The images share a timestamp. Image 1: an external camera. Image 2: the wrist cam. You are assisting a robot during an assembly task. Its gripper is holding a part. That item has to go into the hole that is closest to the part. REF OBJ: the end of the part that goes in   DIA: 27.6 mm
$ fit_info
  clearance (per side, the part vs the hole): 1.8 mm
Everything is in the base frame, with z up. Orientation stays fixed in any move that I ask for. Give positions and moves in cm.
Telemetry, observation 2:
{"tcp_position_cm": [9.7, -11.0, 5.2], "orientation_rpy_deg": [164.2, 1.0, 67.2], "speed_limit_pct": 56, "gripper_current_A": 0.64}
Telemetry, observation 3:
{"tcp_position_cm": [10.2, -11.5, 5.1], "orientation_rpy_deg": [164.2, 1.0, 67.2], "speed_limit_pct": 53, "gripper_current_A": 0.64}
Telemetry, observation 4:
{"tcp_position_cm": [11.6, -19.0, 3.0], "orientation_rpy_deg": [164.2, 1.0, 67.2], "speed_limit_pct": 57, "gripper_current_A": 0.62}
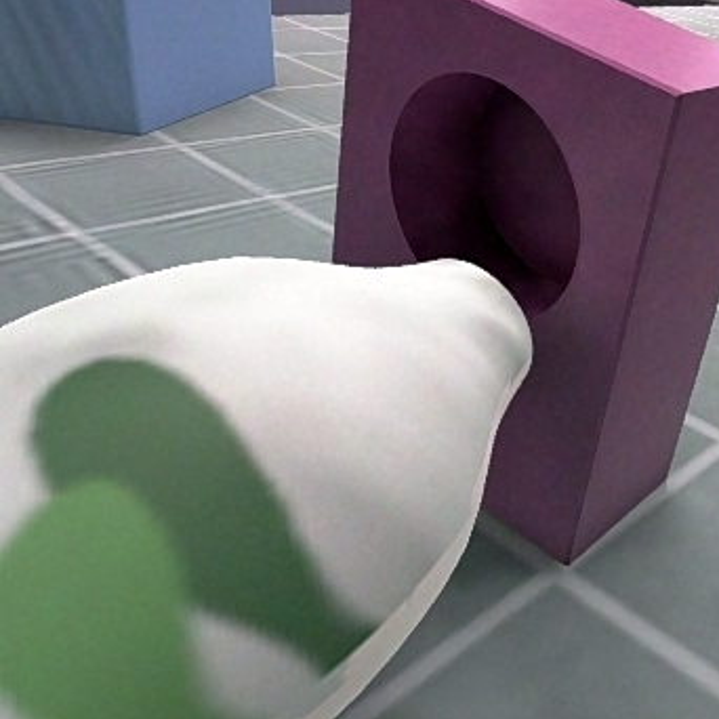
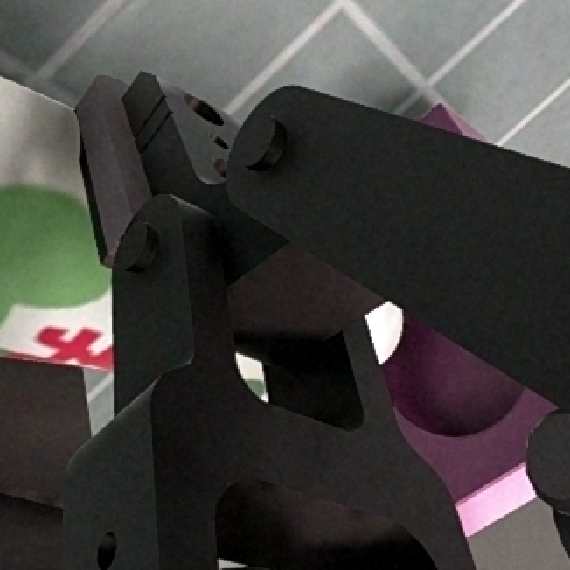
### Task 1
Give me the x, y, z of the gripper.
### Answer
[11.6, -19.0, 3.0]

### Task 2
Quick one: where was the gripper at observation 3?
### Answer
[10.2, -11.5, 5.1]

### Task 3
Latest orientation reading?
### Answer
[164.2, 1.0, 67.2]
